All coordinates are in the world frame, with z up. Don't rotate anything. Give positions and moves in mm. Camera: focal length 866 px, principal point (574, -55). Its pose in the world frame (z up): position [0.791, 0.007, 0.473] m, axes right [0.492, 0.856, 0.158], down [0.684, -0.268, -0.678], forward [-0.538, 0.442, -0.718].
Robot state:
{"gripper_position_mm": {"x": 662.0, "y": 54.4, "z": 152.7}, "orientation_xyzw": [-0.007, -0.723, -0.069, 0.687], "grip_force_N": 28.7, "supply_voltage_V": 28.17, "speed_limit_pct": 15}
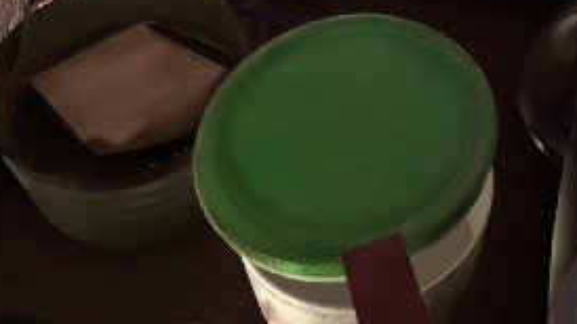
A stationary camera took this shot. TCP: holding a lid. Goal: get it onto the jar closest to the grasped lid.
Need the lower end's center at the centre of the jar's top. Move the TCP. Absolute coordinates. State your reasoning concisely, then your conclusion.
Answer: Now at {"x": 662.0, "y": 54.4, "z": 152.7}
Move by {"x": 6.5, "y": 2.8, "z": -24.6}
x: 662.0 + 6.5 = 668.5
y: 54.4 + 2.8 = 57.2
z: 152.7 - 24.6 = 128.1
So: {"x": 668.5, "y": 57.2, "z": 128.1}
